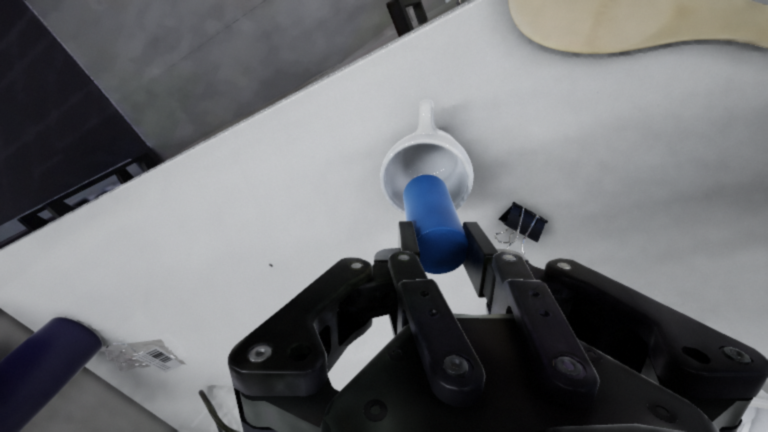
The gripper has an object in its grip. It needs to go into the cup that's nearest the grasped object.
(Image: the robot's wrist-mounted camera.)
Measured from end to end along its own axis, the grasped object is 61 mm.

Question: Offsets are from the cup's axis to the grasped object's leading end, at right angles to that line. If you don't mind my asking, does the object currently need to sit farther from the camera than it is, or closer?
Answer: closer
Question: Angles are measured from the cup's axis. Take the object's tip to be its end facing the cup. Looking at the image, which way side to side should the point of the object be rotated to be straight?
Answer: Right
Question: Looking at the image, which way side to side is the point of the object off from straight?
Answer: Left
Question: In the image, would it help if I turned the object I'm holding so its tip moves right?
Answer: Yes
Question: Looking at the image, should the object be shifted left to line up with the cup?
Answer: Yes
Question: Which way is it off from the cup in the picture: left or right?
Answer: Right
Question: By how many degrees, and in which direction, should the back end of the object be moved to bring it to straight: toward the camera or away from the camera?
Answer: 4°, away from the camera
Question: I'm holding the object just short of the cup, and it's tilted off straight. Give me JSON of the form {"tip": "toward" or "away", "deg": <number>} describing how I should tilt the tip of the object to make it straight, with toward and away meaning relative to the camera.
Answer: {"tip": "toward", "deg": 4}
